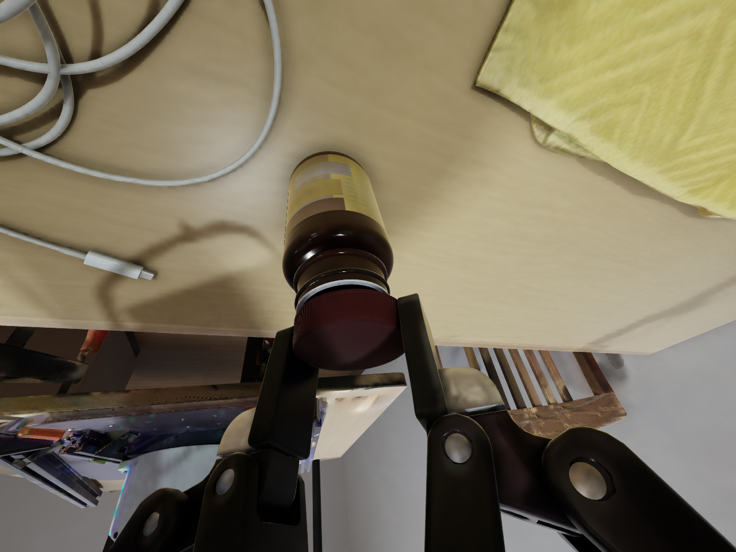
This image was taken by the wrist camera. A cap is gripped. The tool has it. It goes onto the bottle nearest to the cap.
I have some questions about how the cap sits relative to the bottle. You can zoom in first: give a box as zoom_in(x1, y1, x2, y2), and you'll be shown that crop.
zoom_in(280, 210, 450, 380)
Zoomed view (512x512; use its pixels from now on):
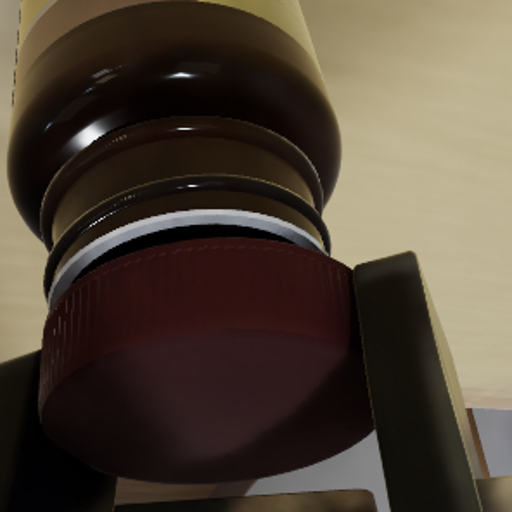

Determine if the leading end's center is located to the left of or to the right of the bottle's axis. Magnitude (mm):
1.9 mm right

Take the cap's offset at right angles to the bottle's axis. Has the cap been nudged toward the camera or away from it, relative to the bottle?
Away from it

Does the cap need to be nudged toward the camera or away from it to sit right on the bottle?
Toward it

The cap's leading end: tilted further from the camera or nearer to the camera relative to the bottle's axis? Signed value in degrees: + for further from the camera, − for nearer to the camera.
0

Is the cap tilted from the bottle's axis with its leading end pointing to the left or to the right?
Right

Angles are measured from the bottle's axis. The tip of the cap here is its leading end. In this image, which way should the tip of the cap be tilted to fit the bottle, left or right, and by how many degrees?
Left, 4 degrees
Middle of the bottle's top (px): (196, 306)
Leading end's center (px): (215, 338)
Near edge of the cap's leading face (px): (204, 237)
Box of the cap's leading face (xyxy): [43, 236, 380, 412]
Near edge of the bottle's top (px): (183, 214)
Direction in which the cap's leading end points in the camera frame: [-0.09, -0.76, 0.65]
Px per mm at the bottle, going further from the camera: 4.5
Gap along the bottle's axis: 3.1 mm
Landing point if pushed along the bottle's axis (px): (213, 317)
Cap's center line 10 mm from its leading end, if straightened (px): (226, 414)
